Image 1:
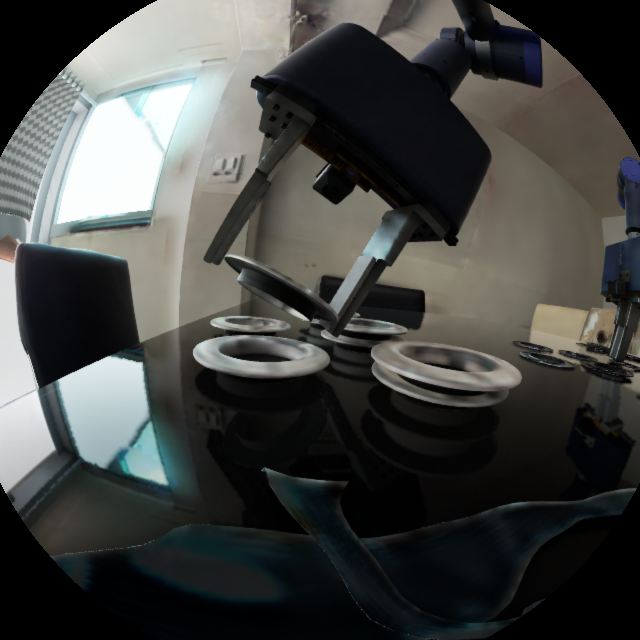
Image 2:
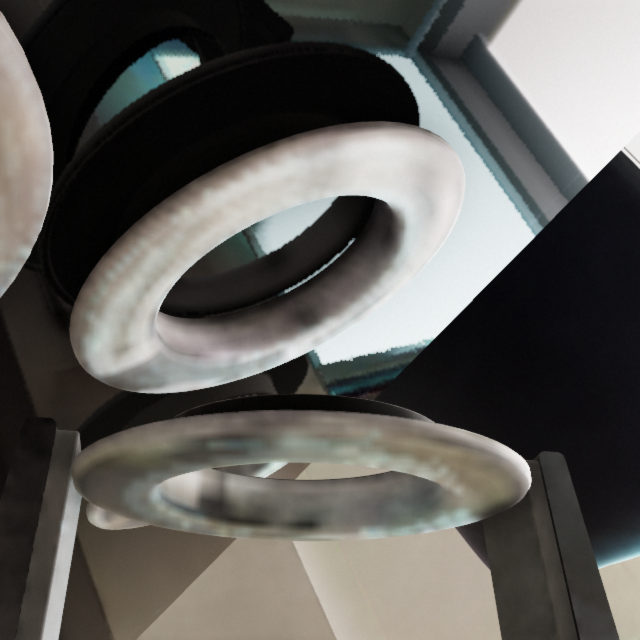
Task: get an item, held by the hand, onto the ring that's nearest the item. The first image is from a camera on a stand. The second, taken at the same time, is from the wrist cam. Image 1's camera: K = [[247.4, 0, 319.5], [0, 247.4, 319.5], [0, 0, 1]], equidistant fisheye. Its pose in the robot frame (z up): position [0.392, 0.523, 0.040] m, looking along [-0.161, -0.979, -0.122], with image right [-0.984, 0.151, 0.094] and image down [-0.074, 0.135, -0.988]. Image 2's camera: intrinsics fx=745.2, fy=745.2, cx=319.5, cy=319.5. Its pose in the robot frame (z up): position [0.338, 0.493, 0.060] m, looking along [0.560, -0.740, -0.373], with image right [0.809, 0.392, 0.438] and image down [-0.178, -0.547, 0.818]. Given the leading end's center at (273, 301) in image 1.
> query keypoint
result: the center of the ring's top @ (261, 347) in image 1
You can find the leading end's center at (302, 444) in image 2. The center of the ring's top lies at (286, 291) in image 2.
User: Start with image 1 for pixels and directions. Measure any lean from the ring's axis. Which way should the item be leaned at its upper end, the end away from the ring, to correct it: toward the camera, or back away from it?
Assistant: Toward the camera
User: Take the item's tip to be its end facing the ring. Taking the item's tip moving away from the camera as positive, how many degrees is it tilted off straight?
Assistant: -9°
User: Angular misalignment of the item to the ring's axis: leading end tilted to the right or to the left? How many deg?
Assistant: left, 25 degrees
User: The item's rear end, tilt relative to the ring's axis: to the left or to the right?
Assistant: right
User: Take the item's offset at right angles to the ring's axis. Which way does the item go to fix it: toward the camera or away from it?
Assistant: Toward the camera, 9.3 mm.
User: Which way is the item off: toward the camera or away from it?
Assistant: Away from the camera, 9.3 mm.
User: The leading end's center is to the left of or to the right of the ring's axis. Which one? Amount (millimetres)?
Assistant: right, 4.3 mm
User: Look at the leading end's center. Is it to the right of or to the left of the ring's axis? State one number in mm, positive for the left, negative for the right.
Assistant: -4.3
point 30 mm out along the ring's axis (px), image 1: (266, 284)
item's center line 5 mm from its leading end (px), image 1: (278, 293)
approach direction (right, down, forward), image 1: [-0.09, 0.99, 0.12]
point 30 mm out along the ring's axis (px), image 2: (375, 460)
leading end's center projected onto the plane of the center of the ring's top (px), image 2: (246, 328)
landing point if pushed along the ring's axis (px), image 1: (270, 343)
